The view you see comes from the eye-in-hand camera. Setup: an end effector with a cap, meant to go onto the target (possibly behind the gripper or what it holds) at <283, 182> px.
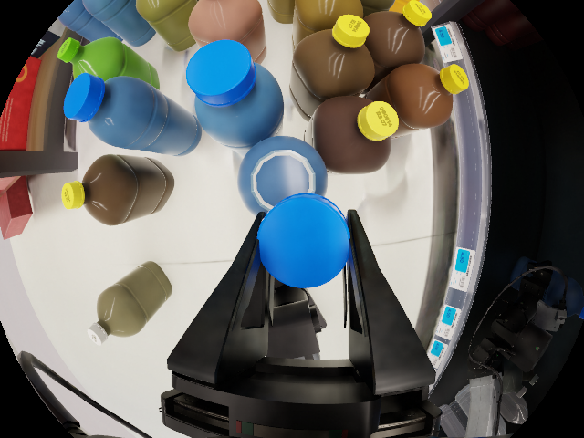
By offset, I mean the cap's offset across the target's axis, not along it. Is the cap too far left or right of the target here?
right

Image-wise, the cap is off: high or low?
Low

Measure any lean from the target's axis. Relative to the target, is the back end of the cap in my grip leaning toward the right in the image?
No

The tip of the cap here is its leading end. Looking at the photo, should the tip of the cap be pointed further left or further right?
It should be pointed further left.
